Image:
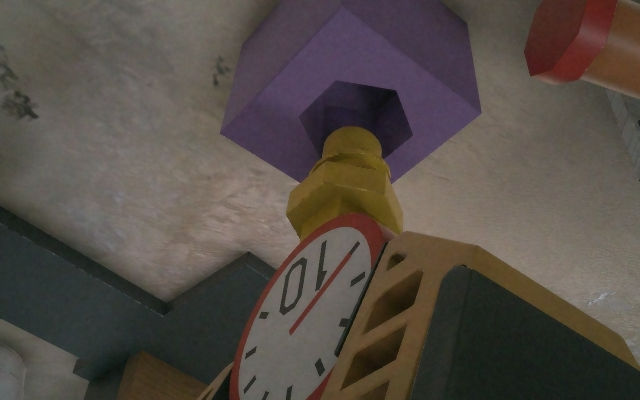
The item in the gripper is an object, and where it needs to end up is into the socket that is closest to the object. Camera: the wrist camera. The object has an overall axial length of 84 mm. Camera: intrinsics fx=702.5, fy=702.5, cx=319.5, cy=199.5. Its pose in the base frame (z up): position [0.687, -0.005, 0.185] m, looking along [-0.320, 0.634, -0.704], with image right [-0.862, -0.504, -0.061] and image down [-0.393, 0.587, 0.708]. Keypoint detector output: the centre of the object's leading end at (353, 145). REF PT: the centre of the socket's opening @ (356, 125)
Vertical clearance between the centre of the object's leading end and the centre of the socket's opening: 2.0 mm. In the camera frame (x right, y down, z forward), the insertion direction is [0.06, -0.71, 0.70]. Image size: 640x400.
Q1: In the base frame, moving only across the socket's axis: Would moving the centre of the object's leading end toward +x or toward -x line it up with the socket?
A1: +x
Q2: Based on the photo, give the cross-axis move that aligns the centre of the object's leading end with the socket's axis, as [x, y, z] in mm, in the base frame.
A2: [2.0, -4.6, 0.0]
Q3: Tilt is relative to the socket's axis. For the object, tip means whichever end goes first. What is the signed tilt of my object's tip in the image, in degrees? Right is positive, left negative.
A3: 2°
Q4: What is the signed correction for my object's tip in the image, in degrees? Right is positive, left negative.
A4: -2°
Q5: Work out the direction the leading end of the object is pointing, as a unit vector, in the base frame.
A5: [-0.05, 0.00, -1.00]
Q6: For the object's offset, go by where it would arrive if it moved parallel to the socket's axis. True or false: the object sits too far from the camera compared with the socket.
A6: True
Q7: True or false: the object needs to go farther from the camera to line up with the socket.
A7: False
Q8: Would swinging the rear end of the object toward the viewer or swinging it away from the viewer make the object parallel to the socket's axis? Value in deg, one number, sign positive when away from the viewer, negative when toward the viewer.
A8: 1
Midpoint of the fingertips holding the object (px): (337, 309)
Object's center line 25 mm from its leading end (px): (345, 213)
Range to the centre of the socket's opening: 18.2 cm
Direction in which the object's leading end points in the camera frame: [0.10, -0.69, 0.72]
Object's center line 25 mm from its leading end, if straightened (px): (350, 215)
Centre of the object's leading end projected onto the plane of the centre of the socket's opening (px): (353, 140)
